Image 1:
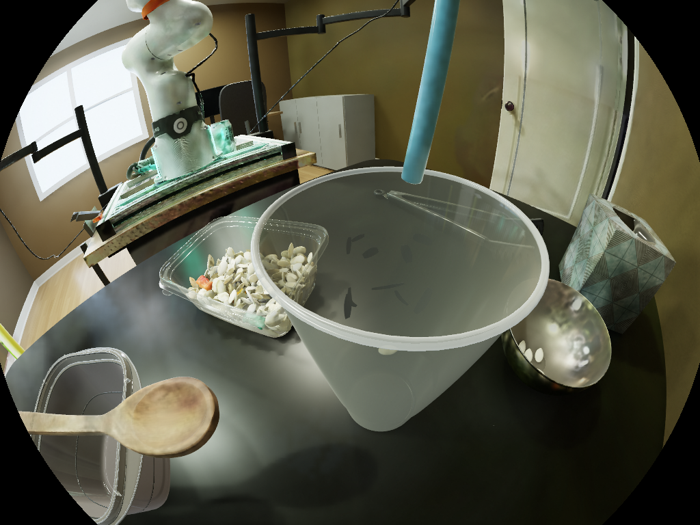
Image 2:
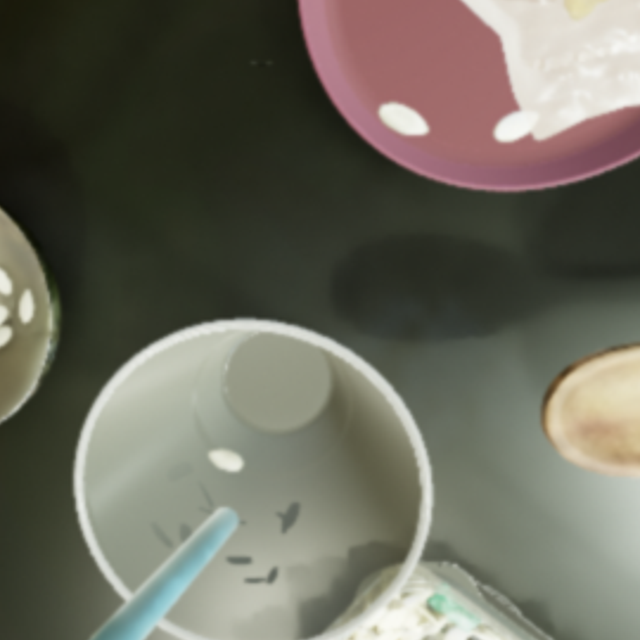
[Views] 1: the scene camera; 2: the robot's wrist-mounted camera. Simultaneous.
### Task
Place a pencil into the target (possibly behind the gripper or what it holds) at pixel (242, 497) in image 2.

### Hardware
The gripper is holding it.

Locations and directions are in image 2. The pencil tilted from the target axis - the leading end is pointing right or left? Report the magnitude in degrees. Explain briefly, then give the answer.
Leading end at (227, 518)
50 mm back along its center line: (156, 596)
If it were straight, that would be at (194, 618)
The difference has a component of 42.8 px left
At about 5.2 px/mm, that's 42.8 / 5.2 = 8.2 mm
Its back end leans asin(8.2 / 50) = 9° that way, so its leading end points right
So: right, 9 degrees
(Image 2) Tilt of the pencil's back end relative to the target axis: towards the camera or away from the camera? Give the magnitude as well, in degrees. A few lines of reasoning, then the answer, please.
Leading end at (227, 518)
50 mm back along its center line: (156, 596)
If it were straight, that would be at (194, 618)
The difference has a component of 6.5 px towards the camera
At about 4.57 px/mm, that's 6.5 / 4.57 = 1.4 mm
Its back end leans asin(1.4 / 50) = 2° that way, so its leading end points away from the camera
So: towards, 2 degrees
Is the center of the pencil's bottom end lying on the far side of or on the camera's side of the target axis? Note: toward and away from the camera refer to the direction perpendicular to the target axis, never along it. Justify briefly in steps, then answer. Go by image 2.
Image 2: leading end at (227, 518), target at (242, 497)
Image 1: leading end at (410, 181), target at (404, 212)
Let g be the gap along the axis, d the offset away from image 2's camera, and s the offset to the right in image 2
s ≈ -2.4 mm
In image 2 it looks 6.4 mm out along the axis: 0.37 g + 0.93 d + 0.02 s = 6.4
In image 1 it looks 10.2 mm out along the axis: 0.88 g + 0.45 d - 0.13 s = 10.2
Solving: g = 9.7 mm, d = 3.1 mm
So: far side
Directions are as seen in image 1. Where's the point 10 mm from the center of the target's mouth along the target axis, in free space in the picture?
(406, 183)
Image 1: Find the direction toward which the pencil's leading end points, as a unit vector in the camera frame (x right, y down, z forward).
[-0.12, 0.75, 0.65]
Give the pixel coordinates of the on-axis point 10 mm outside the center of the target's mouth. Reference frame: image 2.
(238, 511)
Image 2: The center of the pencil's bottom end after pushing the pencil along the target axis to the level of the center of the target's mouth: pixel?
(231, 505)
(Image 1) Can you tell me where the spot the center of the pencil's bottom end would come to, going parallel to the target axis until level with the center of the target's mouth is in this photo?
(409, 207)
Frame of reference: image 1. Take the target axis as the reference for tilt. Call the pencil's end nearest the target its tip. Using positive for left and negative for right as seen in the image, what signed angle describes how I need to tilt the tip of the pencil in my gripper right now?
-10°
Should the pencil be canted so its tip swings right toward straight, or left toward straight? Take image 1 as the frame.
Right
